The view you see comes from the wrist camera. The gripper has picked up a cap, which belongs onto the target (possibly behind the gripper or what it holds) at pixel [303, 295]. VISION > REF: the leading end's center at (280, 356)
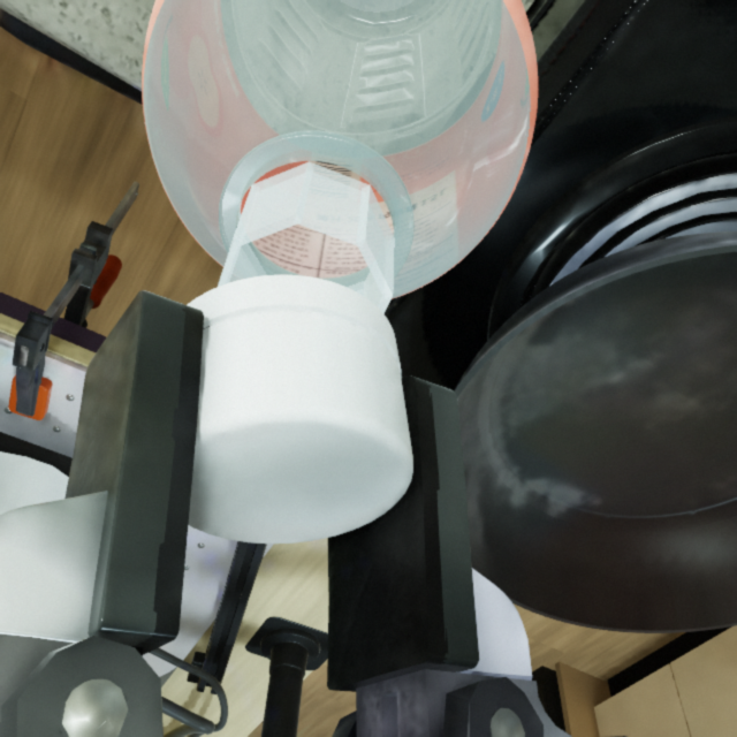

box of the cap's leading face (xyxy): [161, 272, 395, 423]
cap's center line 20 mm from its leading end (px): (285, 486)
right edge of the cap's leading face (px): (393, 363)
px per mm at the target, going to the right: 6.9
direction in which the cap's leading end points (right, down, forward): [-0.10, -0.77, 0.63]
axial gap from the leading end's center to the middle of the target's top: 13 mm
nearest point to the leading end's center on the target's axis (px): (293, 348)
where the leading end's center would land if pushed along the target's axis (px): (291, 303)
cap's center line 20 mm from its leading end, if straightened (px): (258, 465)

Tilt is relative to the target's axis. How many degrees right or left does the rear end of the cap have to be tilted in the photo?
10° left.

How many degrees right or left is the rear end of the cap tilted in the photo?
10° right.

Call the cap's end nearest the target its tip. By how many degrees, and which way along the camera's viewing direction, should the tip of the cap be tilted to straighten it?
10° away from the camera

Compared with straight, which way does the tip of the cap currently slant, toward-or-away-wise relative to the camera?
Toward the camera

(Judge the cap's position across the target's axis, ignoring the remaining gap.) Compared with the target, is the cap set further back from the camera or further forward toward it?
Further back

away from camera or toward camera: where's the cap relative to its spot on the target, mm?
away from camera, 2 mm

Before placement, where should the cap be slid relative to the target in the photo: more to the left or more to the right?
It should be slid more to the right.

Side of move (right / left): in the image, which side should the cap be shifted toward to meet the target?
Right
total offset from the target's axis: 2 mm
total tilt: 14°
